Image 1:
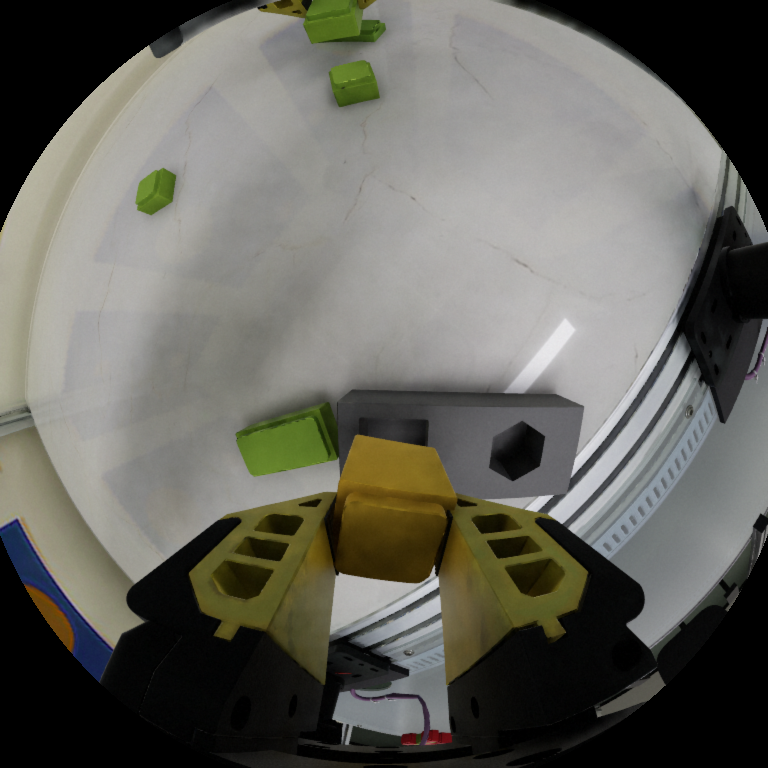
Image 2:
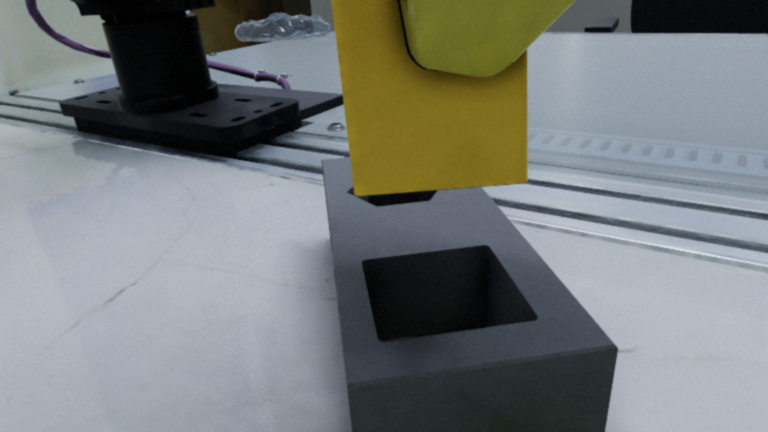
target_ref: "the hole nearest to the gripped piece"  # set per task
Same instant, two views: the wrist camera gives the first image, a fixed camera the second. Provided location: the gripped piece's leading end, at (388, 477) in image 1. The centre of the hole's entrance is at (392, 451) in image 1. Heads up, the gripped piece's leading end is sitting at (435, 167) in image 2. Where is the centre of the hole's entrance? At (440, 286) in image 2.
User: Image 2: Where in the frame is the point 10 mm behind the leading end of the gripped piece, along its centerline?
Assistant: (432, 120)

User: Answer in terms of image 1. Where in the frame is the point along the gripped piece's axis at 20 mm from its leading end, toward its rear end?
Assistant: (388, 503)

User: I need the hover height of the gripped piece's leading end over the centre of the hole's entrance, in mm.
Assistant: 29.2 mm

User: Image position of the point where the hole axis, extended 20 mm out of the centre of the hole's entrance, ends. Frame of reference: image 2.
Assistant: (439, 208)

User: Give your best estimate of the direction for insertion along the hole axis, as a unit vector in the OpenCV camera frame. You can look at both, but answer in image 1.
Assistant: [0.11, -0.15, 0.98]

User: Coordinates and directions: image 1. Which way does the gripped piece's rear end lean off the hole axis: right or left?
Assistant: Right

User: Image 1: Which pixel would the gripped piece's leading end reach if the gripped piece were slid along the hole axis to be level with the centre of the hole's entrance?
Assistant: (393, 450)

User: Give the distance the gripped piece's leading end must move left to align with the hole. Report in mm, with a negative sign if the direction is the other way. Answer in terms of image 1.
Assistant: 0.4

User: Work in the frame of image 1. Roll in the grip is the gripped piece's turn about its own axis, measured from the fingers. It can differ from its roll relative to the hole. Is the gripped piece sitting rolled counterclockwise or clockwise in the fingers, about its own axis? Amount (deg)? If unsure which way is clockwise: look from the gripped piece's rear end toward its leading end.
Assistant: Clockwise, 10°

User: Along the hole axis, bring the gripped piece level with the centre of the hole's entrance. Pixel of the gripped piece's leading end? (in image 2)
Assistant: (438, 286)

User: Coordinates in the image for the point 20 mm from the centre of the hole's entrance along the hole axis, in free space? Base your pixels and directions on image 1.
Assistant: (389, 468)

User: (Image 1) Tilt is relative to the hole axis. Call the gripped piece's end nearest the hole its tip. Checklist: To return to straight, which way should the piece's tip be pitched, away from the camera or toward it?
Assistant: The tip should be pitched 2° toward the camera.

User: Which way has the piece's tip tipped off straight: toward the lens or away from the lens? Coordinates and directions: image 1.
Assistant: Away from the lens, by 2°.

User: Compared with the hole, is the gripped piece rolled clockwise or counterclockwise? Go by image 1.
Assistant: Clockwise

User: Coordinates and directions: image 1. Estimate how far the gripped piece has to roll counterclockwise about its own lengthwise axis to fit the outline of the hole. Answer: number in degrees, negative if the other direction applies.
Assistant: 10

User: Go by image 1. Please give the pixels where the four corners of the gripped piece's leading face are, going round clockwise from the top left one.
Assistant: (355, 433), (436, 447), (418, 515), (343, 503)
